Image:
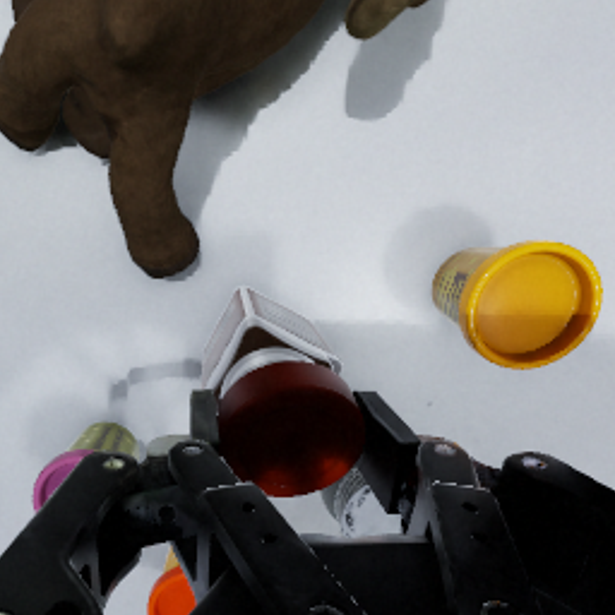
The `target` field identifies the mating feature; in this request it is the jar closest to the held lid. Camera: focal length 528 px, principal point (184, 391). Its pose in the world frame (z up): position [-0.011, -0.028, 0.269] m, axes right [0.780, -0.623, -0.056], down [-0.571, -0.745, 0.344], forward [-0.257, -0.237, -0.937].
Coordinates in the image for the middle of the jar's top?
(278, 415)
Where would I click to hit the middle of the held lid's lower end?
(284, 418)
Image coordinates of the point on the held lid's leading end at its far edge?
(298, 466)
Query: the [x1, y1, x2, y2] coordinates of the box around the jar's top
[221, 360, 336, 466]
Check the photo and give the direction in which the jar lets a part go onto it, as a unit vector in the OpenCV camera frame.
[0.06, -0.34, 0.94]
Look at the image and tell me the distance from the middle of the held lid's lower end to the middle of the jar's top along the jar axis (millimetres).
8 mm
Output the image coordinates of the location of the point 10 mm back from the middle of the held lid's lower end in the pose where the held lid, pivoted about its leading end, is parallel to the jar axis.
(288, 432)
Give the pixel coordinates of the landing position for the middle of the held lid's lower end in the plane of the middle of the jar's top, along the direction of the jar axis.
(281, 409)
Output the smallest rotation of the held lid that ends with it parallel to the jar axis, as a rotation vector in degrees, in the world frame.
[-15, 7, 0]
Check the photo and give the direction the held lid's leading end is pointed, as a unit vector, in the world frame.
[0.11, 0.26, -0.96]
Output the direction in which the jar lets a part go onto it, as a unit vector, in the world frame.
[0.00, 0.00, -1.00]
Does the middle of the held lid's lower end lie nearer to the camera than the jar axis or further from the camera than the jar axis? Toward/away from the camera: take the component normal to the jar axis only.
Nearer
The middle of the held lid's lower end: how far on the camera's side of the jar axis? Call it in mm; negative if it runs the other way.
+2
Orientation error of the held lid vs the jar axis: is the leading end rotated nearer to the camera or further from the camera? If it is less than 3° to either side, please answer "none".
Nearer
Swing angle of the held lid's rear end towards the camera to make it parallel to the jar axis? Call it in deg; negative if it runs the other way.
+16
